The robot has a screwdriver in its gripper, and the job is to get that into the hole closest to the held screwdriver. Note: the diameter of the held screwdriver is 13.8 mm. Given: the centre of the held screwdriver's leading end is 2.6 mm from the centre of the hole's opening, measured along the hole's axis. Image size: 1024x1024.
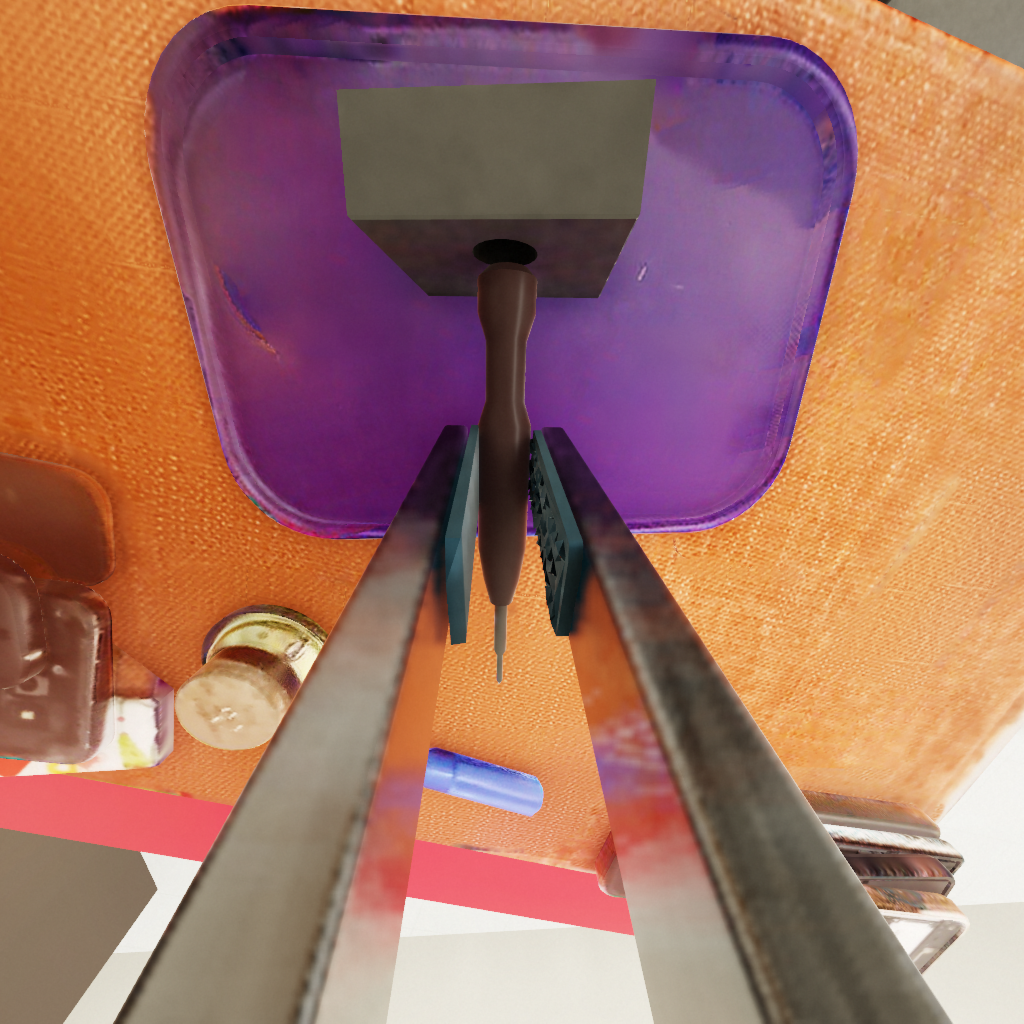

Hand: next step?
Shift the screwdriver 1 mm to the left and 2 mm nearer to the camera. Then push it straight in.
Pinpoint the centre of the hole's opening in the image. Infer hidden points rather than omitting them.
x=505, y=254
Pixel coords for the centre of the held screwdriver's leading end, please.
x=507, y=270
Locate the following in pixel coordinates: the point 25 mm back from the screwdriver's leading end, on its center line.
x=505, y=385
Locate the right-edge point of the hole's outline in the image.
x=537, y=256
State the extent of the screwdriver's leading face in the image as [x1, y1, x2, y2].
[479, 259, 535, 280]
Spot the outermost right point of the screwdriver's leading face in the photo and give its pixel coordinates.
x=535, y=271
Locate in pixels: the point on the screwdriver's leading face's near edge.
x=508, y=259
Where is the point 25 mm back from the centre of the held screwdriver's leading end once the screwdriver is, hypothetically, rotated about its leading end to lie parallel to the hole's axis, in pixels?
x=504, y=384
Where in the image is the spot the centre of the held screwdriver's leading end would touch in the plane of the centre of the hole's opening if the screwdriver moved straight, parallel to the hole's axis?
x=508, y=257
